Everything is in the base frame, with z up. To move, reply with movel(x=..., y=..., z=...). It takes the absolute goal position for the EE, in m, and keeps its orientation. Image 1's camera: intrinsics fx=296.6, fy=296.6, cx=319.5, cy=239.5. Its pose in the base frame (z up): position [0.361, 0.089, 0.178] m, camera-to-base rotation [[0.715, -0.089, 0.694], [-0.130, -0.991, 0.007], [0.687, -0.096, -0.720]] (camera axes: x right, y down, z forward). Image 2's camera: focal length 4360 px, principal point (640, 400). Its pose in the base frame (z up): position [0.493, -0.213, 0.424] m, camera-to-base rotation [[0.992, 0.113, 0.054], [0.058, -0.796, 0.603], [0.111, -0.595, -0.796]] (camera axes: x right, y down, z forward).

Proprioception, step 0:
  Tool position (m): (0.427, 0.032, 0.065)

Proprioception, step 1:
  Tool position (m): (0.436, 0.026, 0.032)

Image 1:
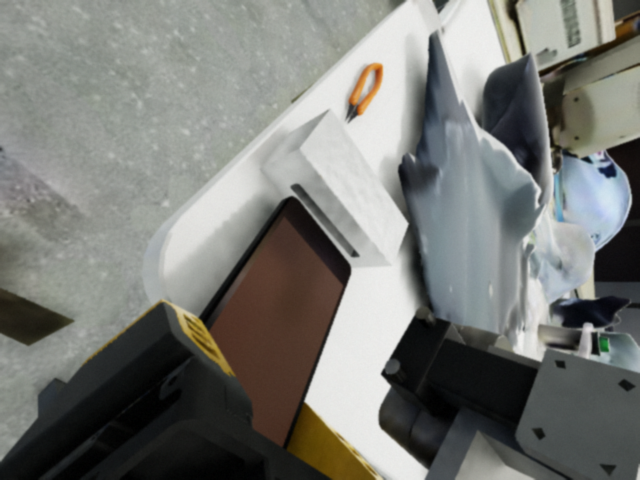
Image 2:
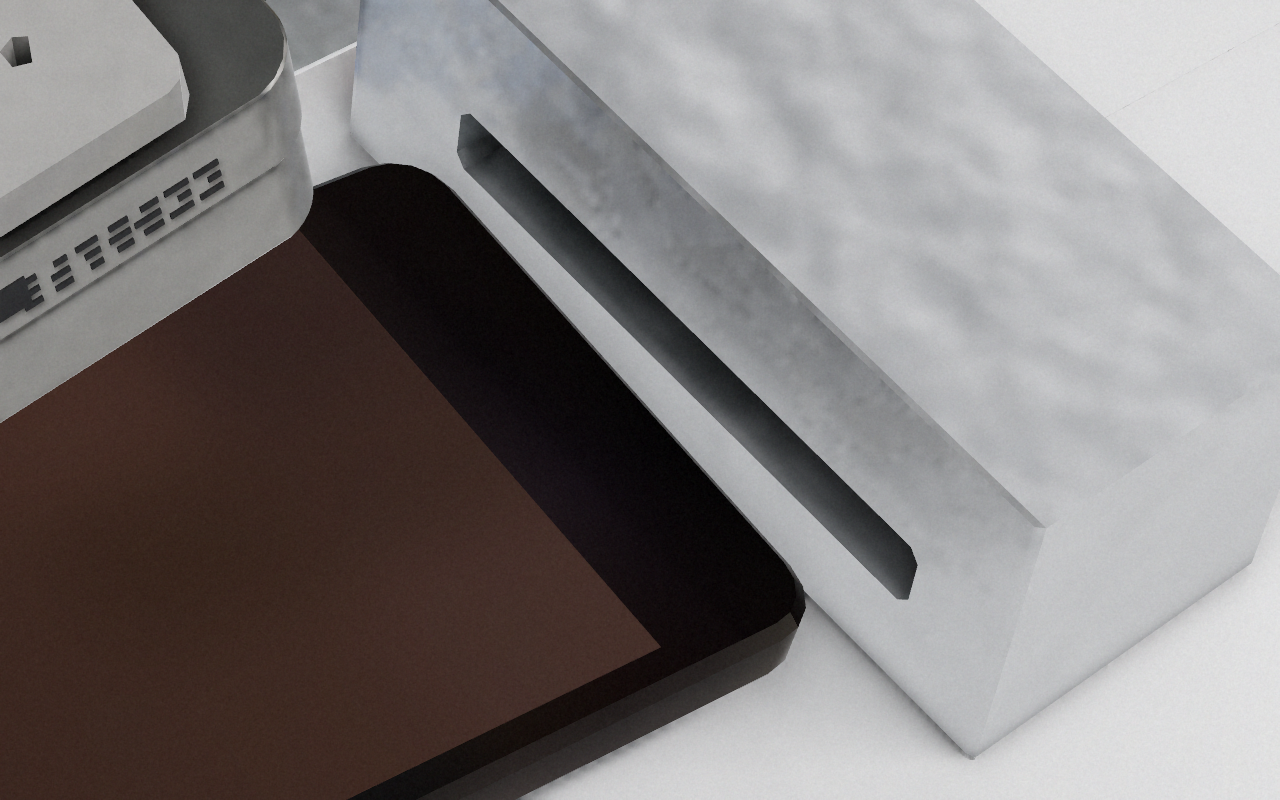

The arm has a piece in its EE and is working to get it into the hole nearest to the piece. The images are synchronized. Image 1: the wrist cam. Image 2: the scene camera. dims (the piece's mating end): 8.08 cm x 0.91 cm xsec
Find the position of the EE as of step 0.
(0.427, 0.032, 0.065)
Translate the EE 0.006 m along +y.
movel(x=0.436, y=0.032, z=0.032)
